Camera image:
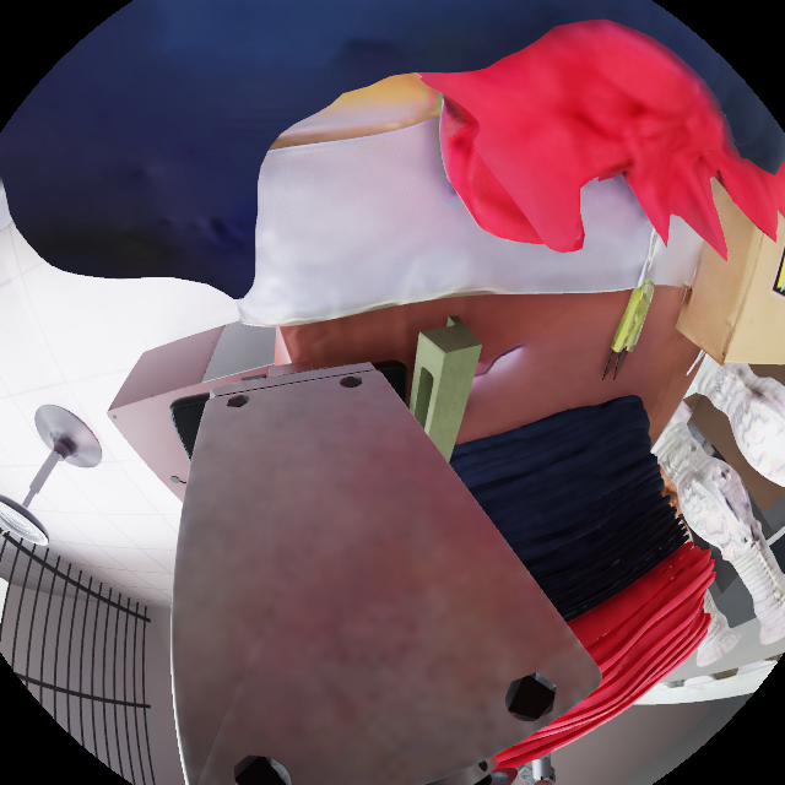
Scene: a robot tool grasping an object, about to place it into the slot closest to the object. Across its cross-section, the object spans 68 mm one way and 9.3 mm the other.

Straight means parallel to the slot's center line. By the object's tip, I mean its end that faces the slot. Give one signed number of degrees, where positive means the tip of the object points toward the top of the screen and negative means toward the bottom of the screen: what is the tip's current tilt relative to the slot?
-5.8
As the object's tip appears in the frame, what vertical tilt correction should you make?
Tip tilted up
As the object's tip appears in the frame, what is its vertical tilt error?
Tip tilted down
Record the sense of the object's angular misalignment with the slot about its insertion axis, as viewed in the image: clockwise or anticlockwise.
anticlockwise
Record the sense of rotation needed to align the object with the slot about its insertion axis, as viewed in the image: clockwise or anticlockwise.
clockwise
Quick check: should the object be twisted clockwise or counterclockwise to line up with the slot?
clockwise
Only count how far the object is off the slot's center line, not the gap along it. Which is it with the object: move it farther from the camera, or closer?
Move it closer to the camera, 7.3 mm.
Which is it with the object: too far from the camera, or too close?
Too far from the camera, 7.3 mm.
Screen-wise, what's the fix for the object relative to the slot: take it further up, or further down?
Take it further down on the screen.
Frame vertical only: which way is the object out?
Toward the top
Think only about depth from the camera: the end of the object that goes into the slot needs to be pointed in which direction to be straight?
Away from the camera
